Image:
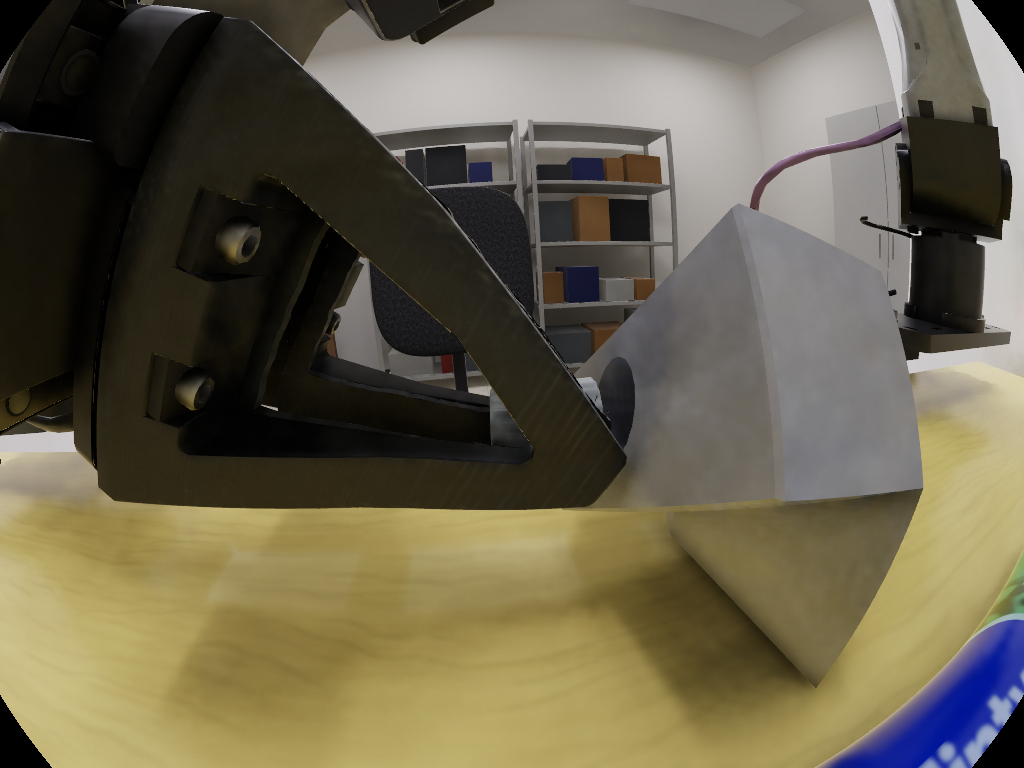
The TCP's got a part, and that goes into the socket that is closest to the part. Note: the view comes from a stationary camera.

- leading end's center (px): x=594, y=423
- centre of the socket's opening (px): x=612, y=409
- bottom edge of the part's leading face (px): x=595, y=469
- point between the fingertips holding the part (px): x=584, y=446
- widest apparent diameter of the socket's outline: 105 px
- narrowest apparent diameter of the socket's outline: 40 px
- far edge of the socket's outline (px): x=594, y=408
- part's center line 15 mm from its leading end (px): x=514, y=427
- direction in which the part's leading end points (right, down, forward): [1.00, -0.04, 0.03]
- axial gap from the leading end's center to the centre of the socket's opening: 4 mm
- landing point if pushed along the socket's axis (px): x=615, y=425
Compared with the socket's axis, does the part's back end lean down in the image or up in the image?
down
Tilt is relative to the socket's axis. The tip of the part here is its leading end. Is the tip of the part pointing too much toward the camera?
Yes
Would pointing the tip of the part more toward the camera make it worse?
Yes
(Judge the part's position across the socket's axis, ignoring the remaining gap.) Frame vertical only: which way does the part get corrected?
Toward the top
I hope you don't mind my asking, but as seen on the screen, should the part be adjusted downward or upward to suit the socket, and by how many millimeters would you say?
Upward, 3 mm
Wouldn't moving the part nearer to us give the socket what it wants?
No
